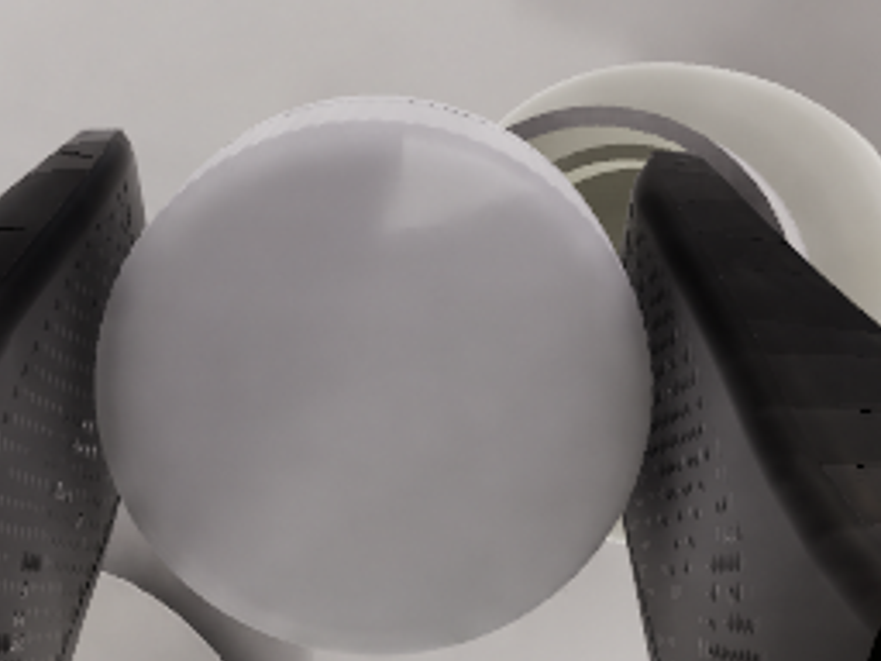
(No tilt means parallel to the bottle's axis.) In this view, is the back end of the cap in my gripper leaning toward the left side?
No

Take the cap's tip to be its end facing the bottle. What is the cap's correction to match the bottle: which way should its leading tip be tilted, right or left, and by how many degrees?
Right, 17 degrees

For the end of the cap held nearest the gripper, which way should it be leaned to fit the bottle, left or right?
left

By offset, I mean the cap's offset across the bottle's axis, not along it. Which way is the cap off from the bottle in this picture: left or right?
left

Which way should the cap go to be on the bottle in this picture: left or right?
right

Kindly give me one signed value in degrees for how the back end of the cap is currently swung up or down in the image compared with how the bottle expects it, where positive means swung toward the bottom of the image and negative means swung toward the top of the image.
+12°

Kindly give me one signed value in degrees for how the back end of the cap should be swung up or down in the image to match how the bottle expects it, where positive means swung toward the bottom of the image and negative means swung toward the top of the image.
-12°

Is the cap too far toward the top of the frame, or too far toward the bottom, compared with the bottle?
Too far toward the bottom

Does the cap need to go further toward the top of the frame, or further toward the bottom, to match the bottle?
Further toward the top
